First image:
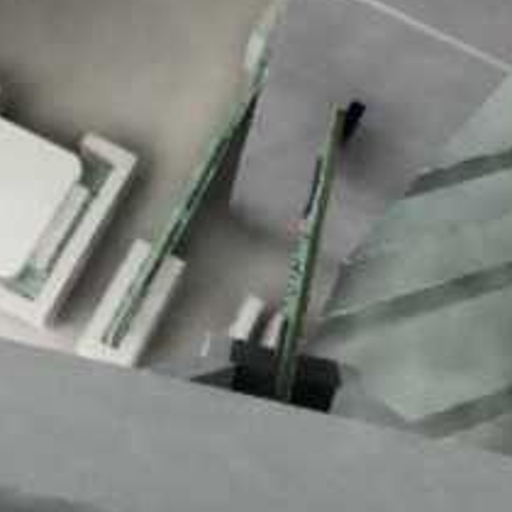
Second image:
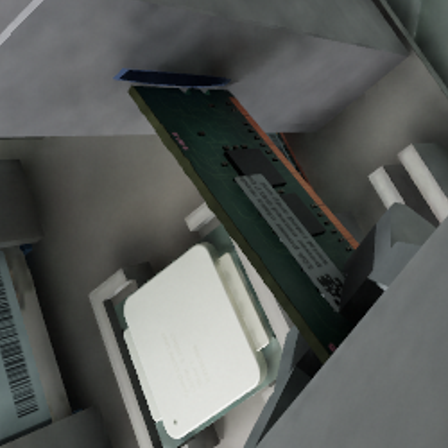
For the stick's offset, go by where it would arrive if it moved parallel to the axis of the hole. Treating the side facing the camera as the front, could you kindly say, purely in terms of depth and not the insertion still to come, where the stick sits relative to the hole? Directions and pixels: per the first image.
Behind it
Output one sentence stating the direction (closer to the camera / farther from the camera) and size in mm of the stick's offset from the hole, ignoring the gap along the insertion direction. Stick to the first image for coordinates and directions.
The stick is 3.0 mm farther from the camera.
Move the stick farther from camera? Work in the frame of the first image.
No
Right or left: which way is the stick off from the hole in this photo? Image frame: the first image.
It's off to the left.
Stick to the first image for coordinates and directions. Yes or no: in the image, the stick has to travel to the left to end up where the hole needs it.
No
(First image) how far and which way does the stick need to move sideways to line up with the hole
2.1 mm right
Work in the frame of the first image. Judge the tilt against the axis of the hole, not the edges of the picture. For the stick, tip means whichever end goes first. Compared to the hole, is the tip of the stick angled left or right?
Left.
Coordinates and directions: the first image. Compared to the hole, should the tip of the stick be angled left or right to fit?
Right.
